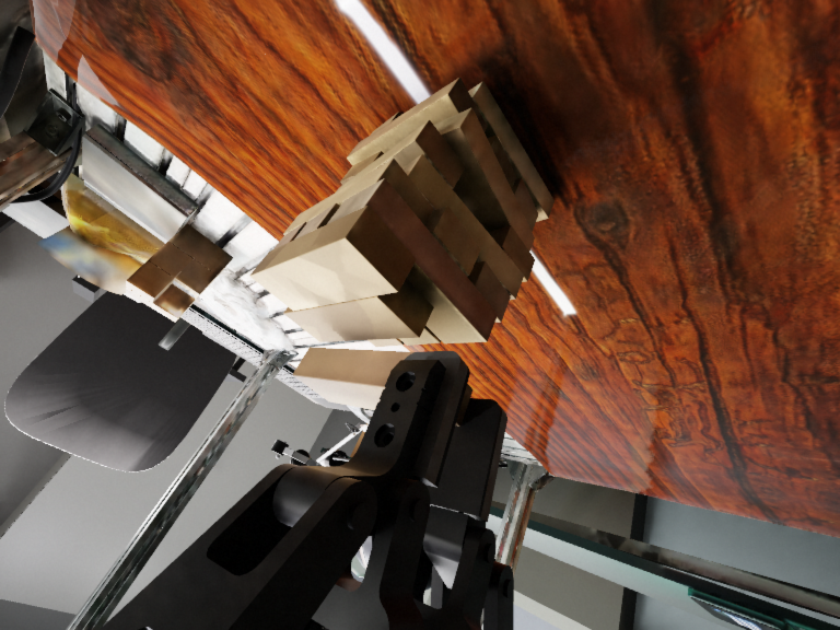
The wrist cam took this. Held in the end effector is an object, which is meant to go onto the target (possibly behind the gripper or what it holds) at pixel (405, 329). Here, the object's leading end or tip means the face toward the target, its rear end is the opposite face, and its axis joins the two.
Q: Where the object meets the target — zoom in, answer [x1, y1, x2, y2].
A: [220, 190, 490, 460]
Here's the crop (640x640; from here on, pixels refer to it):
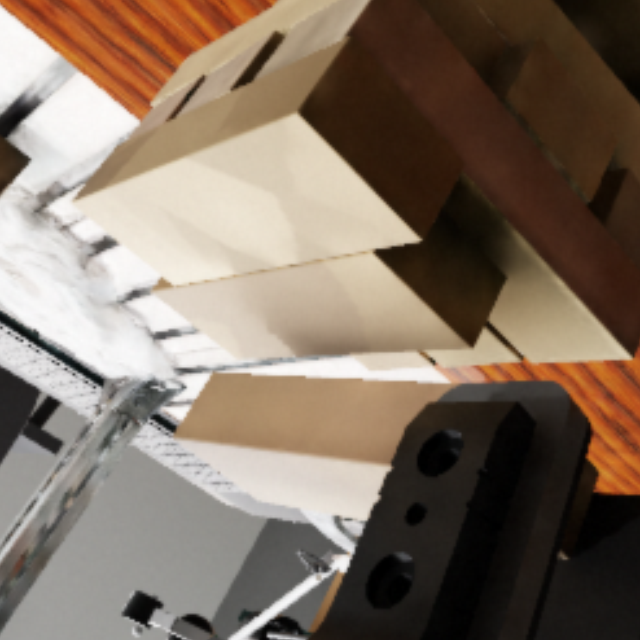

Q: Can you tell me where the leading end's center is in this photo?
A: (386, 416)

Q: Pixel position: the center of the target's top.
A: (440, 330)

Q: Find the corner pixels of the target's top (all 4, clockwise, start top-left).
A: (358, 294), (448, 287), (524, 367), (434, 366)

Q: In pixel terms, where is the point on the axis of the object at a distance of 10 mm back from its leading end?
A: (361, 466)

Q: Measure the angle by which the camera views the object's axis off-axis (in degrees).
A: 70

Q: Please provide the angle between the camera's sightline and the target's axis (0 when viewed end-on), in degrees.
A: 65

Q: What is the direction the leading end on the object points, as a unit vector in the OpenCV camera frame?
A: [0.37, -0.79, 0.49]

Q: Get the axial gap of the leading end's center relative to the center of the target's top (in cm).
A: 2.47

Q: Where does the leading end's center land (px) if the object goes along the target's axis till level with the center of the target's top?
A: (444, 303)

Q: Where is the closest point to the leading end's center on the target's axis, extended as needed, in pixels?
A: (385, 438)

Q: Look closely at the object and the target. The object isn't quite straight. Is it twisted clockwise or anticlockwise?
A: clockwise

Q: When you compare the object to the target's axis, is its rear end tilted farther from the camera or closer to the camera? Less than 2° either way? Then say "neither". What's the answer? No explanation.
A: neither

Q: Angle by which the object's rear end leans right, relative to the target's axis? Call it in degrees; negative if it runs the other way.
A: 1

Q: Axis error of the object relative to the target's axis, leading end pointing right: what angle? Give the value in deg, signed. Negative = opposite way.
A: -1

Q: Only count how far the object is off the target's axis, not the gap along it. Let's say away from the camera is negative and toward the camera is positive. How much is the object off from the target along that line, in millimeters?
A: +11.6 mm

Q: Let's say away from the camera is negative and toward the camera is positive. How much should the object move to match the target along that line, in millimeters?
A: -11.6 mm
